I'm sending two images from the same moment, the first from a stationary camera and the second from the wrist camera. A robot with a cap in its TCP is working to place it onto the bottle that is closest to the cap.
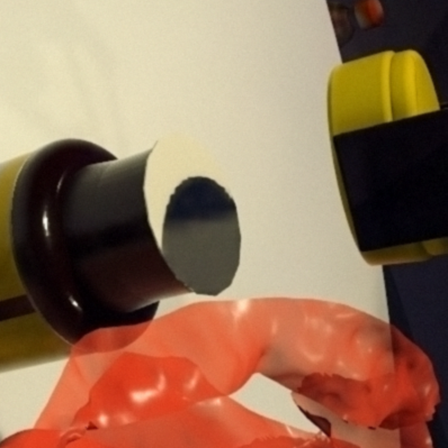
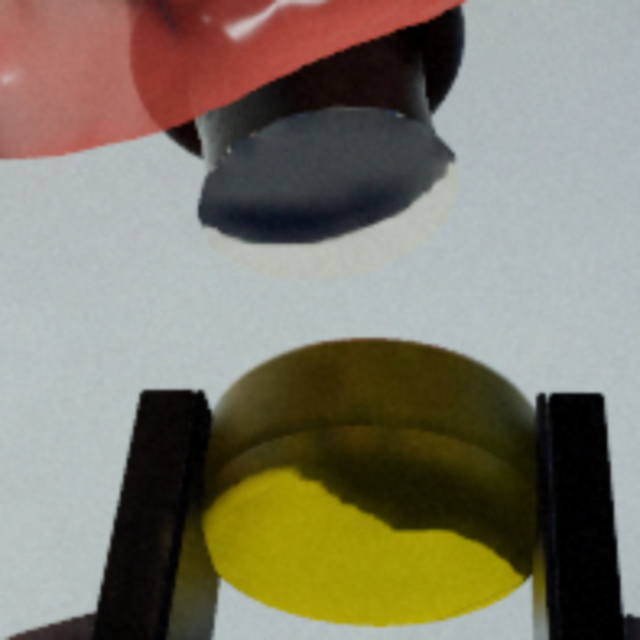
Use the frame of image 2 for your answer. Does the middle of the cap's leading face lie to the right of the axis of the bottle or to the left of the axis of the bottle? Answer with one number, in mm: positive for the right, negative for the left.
-0.4
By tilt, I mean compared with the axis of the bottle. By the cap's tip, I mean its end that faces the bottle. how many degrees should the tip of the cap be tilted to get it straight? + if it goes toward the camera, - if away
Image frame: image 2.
+7°
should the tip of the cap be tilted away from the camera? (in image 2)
no
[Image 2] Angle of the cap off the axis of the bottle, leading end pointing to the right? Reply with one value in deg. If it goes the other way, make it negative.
12
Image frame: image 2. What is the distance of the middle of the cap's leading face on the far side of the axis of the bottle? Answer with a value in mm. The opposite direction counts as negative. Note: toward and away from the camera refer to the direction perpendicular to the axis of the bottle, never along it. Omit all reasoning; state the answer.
0.2
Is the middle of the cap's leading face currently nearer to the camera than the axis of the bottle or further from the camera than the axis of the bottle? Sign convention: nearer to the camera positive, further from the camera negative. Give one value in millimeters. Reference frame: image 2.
-0.2
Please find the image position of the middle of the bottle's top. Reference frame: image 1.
(195, 213)
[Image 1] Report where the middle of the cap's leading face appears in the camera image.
(355, 165)
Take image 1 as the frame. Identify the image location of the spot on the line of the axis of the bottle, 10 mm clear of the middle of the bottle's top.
(235, 201)
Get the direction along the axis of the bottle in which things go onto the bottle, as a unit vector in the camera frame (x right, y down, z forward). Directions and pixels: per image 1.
[-0.74, 0.22, 0.63]
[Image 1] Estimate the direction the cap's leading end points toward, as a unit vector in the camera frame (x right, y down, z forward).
[-0.88, 0.16, 0.45]
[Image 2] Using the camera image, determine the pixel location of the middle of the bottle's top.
(331, 202)
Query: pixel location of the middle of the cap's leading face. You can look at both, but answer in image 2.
(376, 440)
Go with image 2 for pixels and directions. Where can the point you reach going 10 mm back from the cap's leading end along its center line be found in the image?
(373, 513)
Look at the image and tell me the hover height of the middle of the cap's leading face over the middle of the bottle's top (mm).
37.1
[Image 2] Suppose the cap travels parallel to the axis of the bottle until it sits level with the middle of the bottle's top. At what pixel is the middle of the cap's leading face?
(328, 203)
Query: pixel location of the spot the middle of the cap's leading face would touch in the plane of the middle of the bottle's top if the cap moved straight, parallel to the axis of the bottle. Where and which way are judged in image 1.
(195, 212)
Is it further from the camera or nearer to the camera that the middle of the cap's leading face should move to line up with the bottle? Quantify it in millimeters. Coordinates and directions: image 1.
0.3 mm nearer
